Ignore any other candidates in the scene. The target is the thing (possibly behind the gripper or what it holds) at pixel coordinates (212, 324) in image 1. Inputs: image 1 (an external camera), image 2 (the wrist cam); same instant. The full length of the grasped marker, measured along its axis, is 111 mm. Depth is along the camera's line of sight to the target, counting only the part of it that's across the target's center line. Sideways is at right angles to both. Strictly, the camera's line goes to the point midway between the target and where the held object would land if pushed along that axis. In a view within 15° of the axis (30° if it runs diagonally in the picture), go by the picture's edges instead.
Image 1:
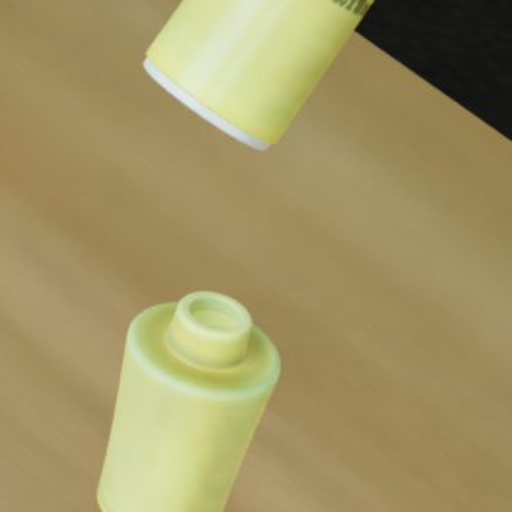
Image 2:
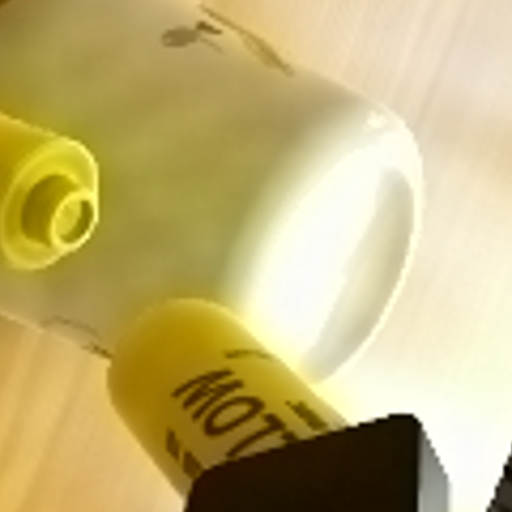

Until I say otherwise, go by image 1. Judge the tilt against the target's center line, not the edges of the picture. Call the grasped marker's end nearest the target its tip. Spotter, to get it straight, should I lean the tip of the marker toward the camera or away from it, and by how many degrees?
Away from the camera, 24.5°

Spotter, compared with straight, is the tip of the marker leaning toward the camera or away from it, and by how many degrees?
Toward the camera, 24.5°

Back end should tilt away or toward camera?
toward

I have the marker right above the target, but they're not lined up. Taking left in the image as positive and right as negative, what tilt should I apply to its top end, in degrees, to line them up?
18.8°

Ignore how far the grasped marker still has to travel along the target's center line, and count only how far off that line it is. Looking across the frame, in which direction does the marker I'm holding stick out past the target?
To the left.

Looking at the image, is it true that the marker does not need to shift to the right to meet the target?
No

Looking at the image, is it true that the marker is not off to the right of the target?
Yes

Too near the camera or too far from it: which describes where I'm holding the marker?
Too far from it.

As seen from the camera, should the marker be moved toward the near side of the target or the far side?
near

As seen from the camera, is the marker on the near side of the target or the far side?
far
